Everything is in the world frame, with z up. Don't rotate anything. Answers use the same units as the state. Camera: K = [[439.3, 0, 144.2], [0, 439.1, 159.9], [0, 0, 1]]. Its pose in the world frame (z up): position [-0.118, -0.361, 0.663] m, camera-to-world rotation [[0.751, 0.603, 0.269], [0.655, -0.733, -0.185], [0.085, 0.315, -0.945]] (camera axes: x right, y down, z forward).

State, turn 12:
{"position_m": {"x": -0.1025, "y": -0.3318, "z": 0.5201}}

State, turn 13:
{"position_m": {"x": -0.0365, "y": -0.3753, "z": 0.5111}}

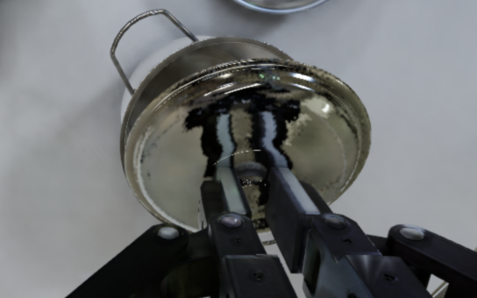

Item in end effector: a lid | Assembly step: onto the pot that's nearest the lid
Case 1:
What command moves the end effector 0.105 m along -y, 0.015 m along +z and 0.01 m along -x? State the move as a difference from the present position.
{"x": -0.0100, "y": -0.1050, "z": 0.0150}
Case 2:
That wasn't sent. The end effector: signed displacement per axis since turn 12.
{"x": 0.0660, "y": -0.0435, "z": -0.0090}
